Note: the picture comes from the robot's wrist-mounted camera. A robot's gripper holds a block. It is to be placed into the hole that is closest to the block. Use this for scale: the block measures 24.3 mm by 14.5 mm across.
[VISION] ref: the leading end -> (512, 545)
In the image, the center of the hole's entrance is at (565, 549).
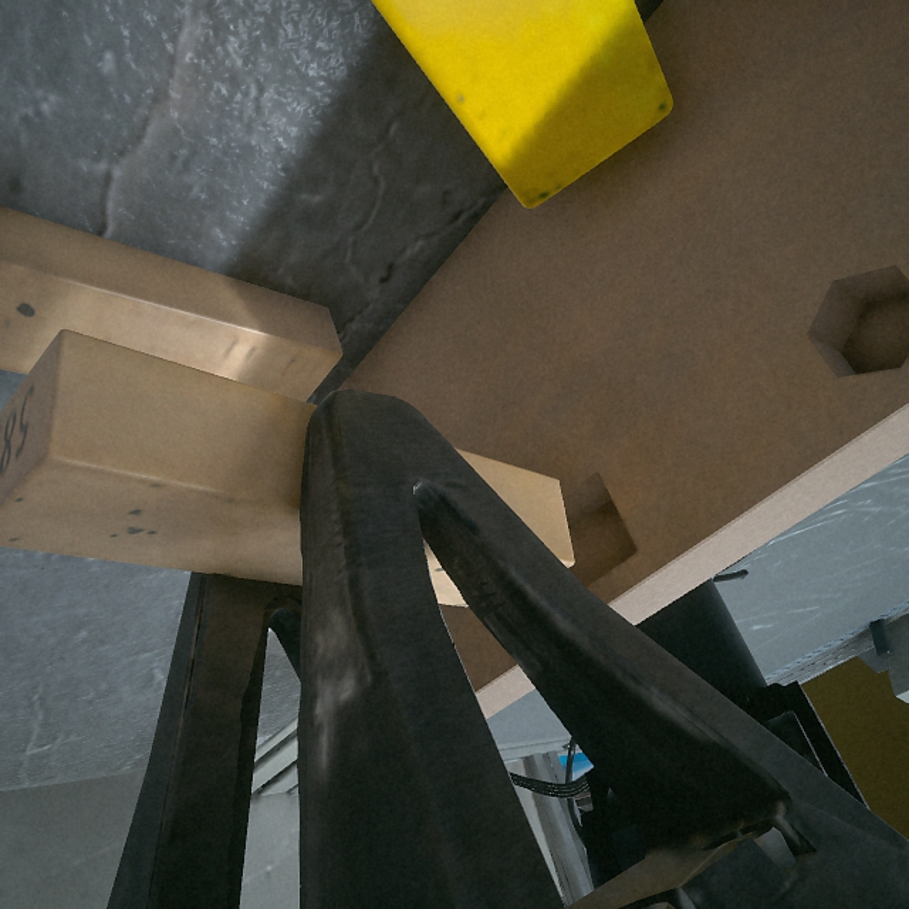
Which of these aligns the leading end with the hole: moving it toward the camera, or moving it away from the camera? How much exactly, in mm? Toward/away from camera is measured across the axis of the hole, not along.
Away, 0.3 mm
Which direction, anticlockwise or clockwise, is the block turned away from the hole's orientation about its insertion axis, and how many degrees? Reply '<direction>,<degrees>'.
clockwise,12.1
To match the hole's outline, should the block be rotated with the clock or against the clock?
against
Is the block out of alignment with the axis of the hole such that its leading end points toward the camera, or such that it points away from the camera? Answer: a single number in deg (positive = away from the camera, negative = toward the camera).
-0.5
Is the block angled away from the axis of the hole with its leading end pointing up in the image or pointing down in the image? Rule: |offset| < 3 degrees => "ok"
Down
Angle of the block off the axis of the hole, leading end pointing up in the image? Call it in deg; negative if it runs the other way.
-4.8
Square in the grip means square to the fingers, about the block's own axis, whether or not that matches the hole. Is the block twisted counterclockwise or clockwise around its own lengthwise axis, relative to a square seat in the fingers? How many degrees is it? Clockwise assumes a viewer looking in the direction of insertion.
Clockwise, 10.3 degrees
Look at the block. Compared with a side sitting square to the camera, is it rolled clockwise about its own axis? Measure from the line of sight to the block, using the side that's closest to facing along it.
No
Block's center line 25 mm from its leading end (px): (392, 520)
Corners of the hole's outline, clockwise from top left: (502, 547), (598, 469), (638, 551), (532, 625)
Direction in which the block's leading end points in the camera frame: [0.73, 0.22, 0.64]
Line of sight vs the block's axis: 44.3 degrees
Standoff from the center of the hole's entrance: 13.7 mm
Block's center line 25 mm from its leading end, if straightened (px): (391, 534)
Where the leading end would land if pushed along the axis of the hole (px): (566, 550)
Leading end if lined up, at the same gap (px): (511, 544)
